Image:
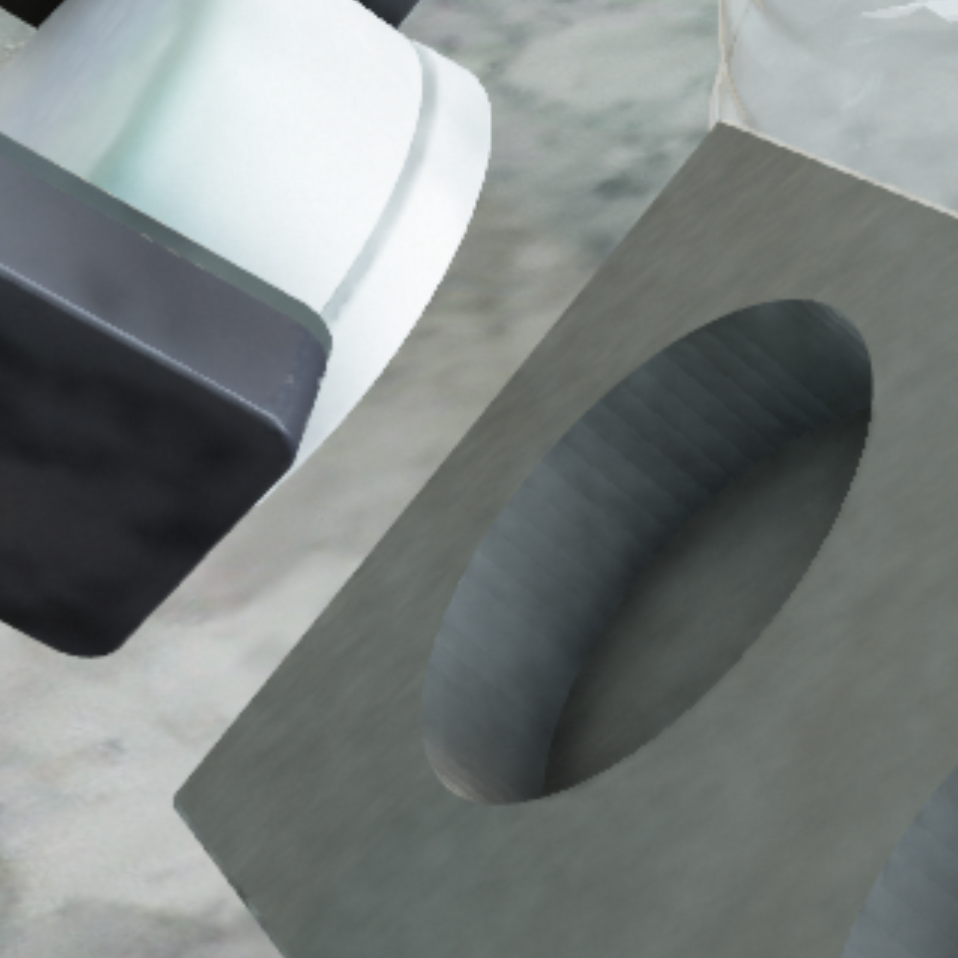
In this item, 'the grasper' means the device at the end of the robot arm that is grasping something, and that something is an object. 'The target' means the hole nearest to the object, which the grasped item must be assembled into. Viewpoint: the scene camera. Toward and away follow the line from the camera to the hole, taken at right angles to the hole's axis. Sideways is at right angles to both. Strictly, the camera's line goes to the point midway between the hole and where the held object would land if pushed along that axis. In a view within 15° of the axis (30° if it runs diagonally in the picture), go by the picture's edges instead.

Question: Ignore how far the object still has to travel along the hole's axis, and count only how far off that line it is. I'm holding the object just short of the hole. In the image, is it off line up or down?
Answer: down

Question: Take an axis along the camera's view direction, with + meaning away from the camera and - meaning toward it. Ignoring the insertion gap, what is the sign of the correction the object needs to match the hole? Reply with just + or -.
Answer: -

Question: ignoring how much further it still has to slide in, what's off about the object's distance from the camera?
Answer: it's too far
